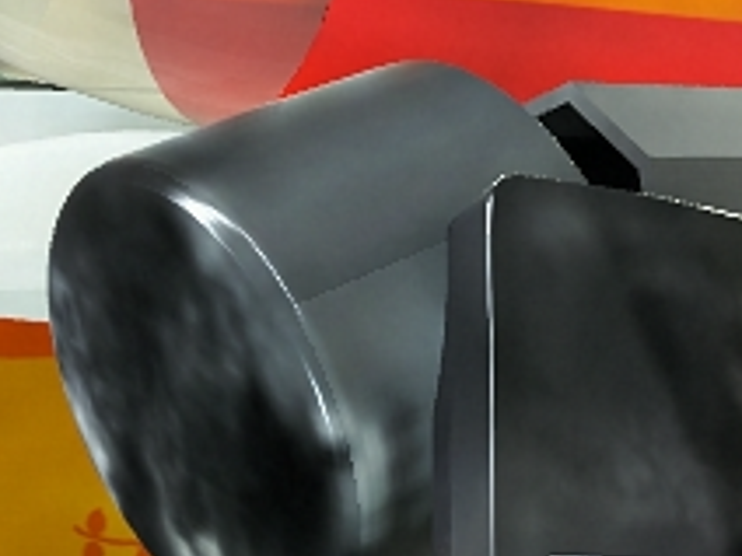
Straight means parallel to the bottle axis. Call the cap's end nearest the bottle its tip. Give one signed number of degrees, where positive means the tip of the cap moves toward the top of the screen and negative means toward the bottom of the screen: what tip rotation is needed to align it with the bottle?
-18

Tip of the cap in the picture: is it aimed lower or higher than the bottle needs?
higher

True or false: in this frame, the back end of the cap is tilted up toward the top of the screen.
False

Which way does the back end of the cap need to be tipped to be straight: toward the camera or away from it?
The back end needs to be tipped away from the camera.

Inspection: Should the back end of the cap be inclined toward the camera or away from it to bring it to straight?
The back end should be inclined 4° away from the camera.
